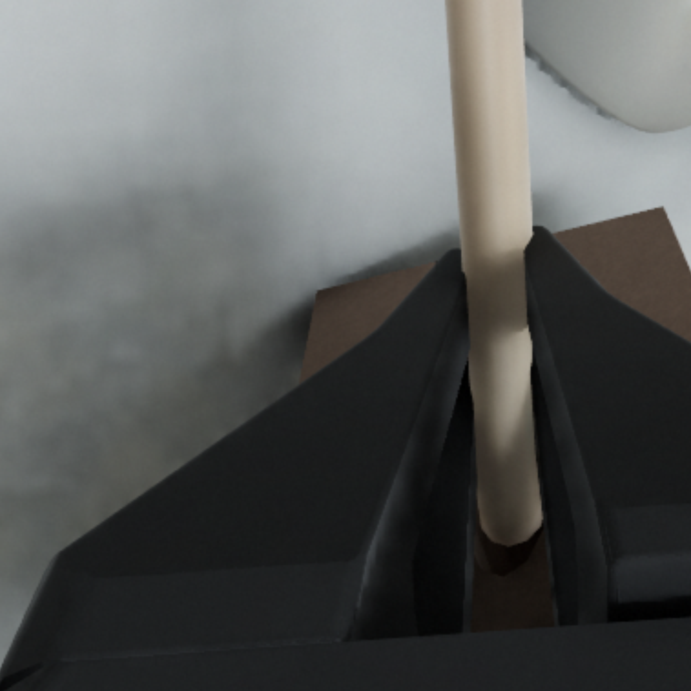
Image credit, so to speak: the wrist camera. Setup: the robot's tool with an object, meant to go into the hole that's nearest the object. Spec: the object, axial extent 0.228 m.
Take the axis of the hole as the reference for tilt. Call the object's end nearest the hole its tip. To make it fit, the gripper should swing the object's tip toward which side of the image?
Right
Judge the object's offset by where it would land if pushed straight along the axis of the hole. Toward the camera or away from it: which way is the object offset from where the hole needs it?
Toward
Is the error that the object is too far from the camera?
No
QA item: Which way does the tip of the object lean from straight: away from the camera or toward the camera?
The tip leans 11° toward the camera.
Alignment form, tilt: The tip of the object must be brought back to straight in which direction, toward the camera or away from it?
The tip must be brought back 11° away from the camera.
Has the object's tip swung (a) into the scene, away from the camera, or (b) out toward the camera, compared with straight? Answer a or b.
b
